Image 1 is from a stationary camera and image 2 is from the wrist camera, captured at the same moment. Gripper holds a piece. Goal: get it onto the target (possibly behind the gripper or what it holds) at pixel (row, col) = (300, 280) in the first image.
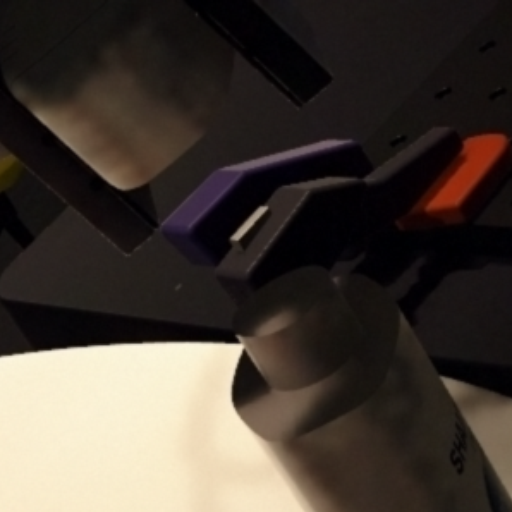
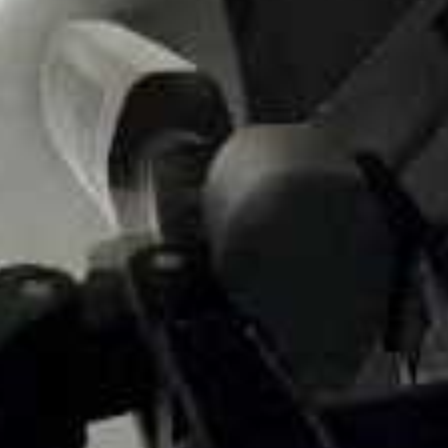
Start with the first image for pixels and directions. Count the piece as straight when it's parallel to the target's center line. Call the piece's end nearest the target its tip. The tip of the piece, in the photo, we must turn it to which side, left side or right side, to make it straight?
left
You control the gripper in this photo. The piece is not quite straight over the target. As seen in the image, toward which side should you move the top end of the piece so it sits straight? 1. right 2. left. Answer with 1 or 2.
1
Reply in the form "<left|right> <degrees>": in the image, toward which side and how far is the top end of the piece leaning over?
left 12.9
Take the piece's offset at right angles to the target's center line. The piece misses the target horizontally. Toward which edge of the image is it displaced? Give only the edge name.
right
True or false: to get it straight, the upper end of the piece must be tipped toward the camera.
False
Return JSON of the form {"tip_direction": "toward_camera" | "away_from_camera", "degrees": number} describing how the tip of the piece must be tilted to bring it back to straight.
{"tip_direction": "toward_camera", "degrees": 5.3}
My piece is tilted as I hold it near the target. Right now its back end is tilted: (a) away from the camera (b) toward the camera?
b
